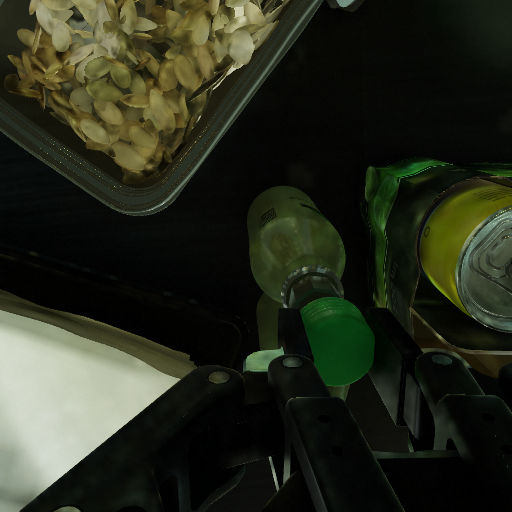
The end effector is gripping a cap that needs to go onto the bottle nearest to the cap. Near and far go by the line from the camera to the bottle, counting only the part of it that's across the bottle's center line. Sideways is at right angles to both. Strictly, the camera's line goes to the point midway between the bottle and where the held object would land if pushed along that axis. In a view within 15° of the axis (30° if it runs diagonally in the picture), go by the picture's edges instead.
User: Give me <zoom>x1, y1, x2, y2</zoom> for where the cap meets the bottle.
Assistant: <zoom>240, 270, 380, 410</zoom>
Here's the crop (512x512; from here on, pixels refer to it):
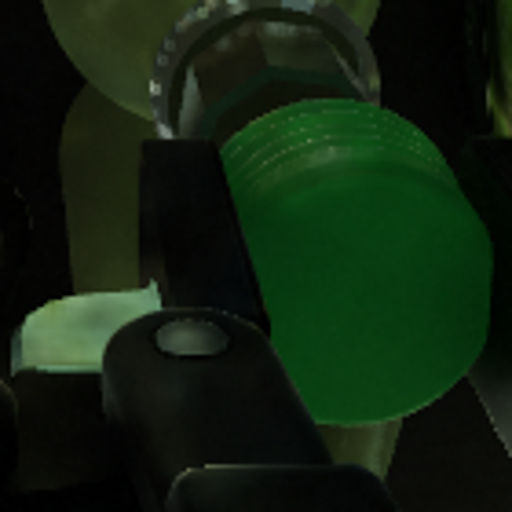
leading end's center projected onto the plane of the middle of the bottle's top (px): (300, 169)
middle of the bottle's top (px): (290, 157)
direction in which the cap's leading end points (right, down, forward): [-0.04, -0.24, 0.97]
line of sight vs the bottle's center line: 25 degrees
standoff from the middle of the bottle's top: 12 mm
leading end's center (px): (321, 219)

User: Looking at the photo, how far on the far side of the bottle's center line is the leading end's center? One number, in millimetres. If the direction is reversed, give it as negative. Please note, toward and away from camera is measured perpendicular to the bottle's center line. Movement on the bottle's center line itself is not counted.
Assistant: 2

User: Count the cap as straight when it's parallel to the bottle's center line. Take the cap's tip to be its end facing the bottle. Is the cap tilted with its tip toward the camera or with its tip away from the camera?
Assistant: It's tilted 2° with its tip away from the camera.

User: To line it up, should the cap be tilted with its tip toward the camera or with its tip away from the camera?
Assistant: Tilt it 2° with its tip toward the camera.
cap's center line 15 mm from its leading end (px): (351, 285)
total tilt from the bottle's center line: 2 degrees
